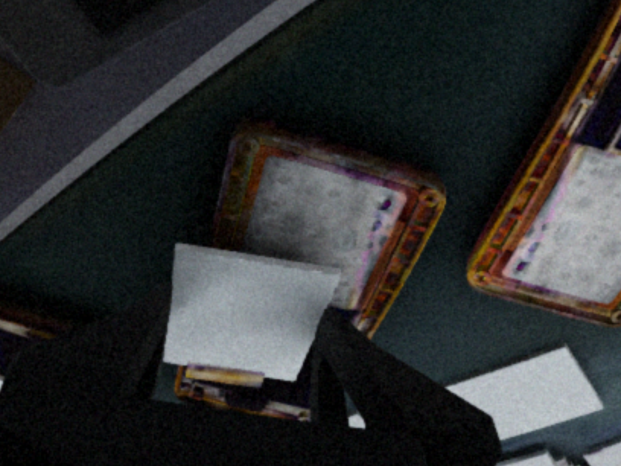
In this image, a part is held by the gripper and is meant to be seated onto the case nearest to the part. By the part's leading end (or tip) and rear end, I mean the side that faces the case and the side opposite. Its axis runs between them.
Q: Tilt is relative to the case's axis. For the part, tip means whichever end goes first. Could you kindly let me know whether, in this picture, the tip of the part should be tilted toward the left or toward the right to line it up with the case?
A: The tip should be tilted toward the right.
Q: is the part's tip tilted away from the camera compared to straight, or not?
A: no
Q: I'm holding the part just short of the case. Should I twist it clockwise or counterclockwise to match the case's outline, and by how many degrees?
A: Clockwise, 2 degrees.
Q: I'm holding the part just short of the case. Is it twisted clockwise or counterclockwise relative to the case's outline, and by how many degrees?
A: Counterclockwise, 2 degrees.
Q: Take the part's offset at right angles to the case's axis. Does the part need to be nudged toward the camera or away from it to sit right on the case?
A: Away from it
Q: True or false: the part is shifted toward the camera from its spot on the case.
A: True
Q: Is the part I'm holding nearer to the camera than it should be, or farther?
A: It's nearer than it should be.
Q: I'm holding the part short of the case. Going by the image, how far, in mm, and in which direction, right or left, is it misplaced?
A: 11.5 mm, left
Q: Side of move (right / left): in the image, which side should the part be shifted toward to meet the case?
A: Right
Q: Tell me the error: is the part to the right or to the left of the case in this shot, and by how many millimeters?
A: To the left, 11.5 millimeters
